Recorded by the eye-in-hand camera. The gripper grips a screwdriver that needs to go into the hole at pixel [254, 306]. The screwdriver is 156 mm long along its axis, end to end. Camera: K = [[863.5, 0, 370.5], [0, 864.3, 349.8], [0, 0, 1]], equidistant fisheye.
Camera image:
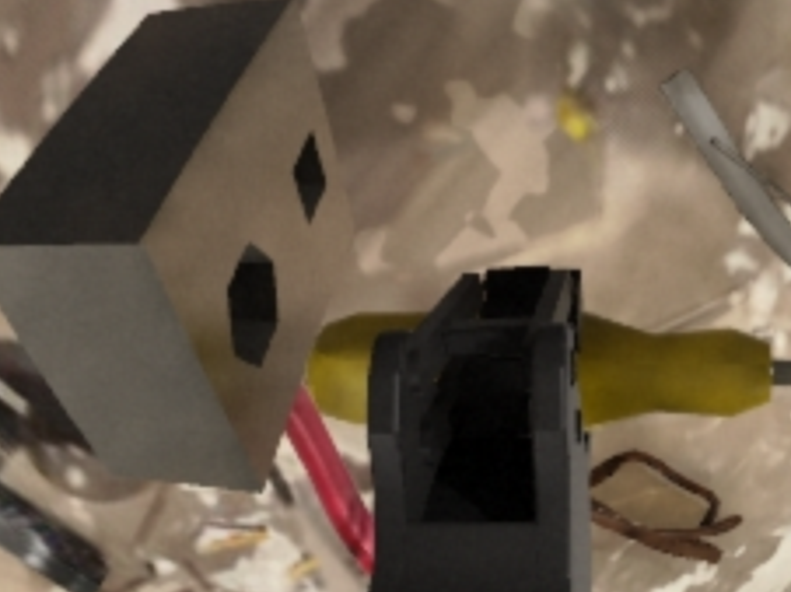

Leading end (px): (316, 372)
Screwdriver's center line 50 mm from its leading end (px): (537, 374)
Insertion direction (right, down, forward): [-0.96, -0.05, 0.28]
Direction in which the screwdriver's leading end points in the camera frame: [-0.94, 0.00, 0.35]
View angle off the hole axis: 66 degrees
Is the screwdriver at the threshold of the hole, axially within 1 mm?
No
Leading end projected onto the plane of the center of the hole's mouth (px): (273, 369)
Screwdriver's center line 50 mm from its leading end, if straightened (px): (539, 384)
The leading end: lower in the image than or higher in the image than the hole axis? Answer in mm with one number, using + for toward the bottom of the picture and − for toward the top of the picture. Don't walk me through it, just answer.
13.9
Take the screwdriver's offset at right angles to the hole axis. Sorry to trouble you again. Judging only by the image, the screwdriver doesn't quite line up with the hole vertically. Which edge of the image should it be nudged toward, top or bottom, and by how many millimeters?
Top, 13.9 mm
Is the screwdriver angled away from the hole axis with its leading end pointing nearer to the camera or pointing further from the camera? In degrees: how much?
Further, 4 degrees
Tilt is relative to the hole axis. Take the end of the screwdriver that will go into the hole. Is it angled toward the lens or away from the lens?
Away from the lens
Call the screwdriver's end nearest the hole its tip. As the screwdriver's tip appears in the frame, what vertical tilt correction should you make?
Tip tilted up
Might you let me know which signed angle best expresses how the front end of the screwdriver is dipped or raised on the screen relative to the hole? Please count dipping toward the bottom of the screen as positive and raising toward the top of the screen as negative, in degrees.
+3°
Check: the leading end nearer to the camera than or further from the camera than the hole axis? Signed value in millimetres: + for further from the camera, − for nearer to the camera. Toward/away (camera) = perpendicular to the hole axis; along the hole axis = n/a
12.4
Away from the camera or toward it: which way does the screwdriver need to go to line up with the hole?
toward
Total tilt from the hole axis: 5 degrees
